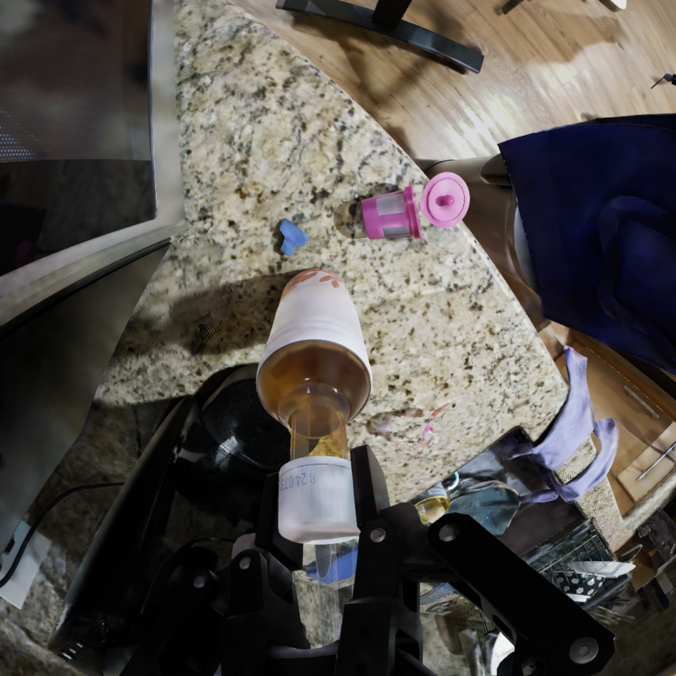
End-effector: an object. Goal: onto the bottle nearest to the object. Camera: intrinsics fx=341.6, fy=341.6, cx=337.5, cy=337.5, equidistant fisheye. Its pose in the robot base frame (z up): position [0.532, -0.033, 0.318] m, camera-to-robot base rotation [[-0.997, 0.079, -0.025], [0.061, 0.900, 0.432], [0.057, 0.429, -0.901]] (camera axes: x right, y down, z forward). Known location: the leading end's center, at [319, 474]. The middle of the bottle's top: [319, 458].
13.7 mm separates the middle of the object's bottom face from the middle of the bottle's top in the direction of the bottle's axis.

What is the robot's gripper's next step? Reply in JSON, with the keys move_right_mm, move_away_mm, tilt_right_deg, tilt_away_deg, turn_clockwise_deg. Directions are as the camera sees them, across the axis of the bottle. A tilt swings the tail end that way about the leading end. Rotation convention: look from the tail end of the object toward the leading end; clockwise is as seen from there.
{"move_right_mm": 0.1, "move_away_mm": 4.9, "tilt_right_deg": -1, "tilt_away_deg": -15, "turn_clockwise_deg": 0}
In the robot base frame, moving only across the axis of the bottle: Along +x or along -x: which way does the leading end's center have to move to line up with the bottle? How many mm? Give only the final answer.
0 mm
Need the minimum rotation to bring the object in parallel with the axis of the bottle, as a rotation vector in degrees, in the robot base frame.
[15, 0, 0]
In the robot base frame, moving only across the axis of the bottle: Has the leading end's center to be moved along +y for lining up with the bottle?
Yes
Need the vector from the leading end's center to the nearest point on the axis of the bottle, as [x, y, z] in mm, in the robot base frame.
[0.3, 4.9, 0.0]
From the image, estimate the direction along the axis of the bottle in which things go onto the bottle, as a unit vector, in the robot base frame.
[0.00, 0.00, -1.00]
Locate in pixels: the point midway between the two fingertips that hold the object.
[325, 473]
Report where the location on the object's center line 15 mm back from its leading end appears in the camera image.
[320, 510]
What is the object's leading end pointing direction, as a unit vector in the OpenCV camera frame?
[-0.07, -0.65, 0.75]
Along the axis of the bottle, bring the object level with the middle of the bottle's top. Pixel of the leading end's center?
[318, 449]
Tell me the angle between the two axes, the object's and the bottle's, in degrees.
15
